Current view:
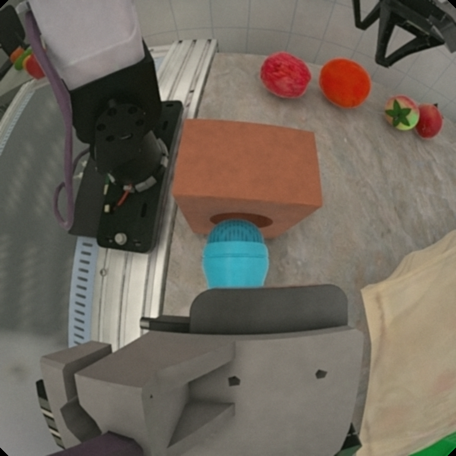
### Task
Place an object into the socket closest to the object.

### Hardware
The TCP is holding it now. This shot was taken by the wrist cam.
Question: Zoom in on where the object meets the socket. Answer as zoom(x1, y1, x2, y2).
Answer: zoom(170, 170, 330, 330)
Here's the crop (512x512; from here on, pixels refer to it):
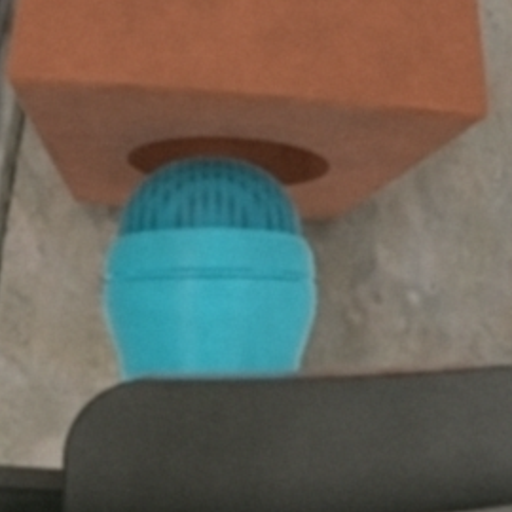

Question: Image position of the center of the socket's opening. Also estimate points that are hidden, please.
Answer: (228, 166)

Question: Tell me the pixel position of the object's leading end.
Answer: (209, 162)

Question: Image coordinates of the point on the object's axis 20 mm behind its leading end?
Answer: (209, 247)

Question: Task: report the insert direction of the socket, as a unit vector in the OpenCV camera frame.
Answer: [0.06, -0.97, 0.22]

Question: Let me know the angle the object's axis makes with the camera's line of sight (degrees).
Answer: 75

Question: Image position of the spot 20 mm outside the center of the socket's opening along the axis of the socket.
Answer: (224, 249)

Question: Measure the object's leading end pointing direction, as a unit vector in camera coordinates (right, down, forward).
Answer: [0.00, -0.98, 0.22]

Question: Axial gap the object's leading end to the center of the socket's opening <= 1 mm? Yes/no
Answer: yes

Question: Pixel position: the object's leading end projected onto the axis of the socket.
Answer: (228, 167)

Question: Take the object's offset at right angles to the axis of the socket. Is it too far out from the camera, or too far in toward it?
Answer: Too far in toward the camera, 4.2 mm.

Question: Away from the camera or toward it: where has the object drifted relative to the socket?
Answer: Toward it

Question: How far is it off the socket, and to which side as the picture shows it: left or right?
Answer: 4.4 mm to the left

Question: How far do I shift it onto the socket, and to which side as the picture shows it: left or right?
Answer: 4.4 mm to the right

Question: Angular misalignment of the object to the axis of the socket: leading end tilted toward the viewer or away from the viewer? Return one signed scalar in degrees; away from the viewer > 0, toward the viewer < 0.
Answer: 0

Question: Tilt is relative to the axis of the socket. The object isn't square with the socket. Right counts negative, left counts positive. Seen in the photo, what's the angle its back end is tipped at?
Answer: -3°

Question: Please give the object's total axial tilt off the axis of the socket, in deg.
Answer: 3
